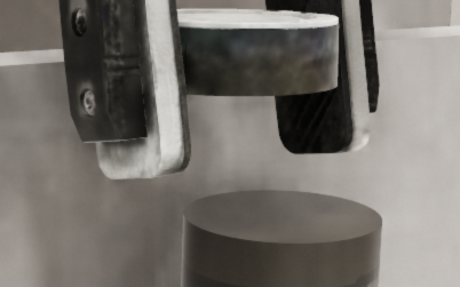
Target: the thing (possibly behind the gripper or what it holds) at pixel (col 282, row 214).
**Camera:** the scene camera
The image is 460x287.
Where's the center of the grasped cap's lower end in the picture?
(232, 82)
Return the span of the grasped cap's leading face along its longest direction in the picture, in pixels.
210 px
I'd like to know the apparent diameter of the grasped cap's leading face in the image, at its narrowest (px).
25 px
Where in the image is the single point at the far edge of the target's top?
(281, 190)
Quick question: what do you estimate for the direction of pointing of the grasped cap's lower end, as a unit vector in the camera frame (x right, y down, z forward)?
[-0.02, 0.99, 0.11]
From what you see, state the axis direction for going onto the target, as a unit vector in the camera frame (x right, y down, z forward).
[-0.04, 0.99, 0.15]
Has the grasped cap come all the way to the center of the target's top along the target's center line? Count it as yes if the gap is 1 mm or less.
no
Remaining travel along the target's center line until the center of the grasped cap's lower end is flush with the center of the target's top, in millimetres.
27.8 mm
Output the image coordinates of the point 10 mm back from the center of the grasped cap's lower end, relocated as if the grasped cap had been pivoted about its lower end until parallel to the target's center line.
(234, 31)
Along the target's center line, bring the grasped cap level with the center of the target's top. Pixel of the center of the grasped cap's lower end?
(227, 223)
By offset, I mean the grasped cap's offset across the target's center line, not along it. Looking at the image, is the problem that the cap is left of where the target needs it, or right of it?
It's left of it.
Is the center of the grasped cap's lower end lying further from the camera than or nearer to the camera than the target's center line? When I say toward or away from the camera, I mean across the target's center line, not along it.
nearer
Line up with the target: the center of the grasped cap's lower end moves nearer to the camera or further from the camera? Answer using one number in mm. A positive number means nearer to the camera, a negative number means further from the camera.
-8.2
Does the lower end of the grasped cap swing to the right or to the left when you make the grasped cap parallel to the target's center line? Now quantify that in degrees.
left, 1 degree
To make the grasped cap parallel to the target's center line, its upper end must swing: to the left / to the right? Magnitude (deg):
right, 1 degree
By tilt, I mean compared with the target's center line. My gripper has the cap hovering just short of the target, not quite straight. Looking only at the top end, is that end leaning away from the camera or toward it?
Away from the camera.
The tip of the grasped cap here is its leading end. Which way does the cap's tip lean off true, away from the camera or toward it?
Toward
